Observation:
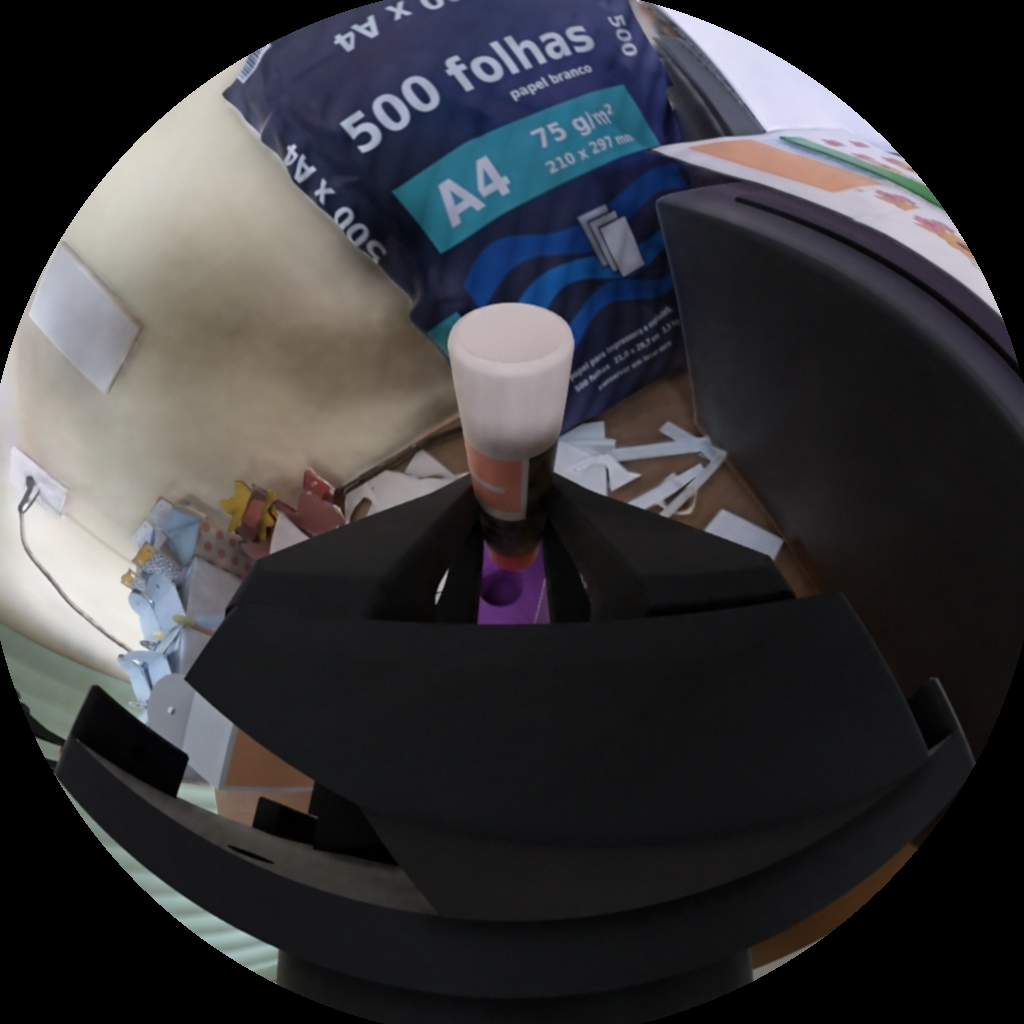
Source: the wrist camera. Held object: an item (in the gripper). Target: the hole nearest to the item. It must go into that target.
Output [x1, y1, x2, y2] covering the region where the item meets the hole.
[420, 380, 670, 630]
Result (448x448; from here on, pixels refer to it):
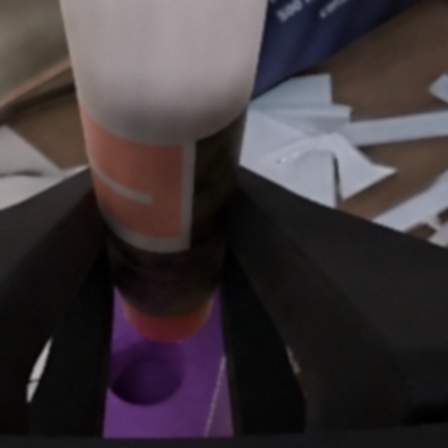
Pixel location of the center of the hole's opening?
(144, 365)
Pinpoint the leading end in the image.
(167, 301)
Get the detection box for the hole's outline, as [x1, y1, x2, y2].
[102, 327, 186, 405]
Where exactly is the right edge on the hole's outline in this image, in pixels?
(186, 362)
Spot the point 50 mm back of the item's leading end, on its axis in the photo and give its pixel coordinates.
(165, 141)
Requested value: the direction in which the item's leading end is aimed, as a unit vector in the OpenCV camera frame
[0.01, 0.46, 0.89]
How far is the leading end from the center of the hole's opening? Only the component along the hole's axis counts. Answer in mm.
28.2 mm
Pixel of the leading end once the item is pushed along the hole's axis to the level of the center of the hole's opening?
(168, 356)
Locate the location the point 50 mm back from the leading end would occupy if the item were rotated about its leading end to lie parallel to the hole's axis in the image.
(161, 116)
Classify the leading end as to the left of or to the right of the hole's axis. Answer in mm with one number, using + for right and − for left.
5.6
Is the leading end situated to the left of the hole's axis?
no
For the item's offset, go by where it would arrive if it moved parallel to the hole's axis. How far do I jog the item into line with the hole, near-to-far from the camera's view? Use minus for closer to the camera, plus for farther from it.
-1.8 mm
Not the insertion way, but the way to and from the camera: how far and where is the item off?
1.8 mm too far from the camera
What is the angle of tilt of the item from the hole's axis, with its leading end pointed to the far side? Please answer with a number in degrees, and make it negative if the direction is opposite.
4
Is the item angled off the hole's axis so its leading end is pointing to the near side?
no
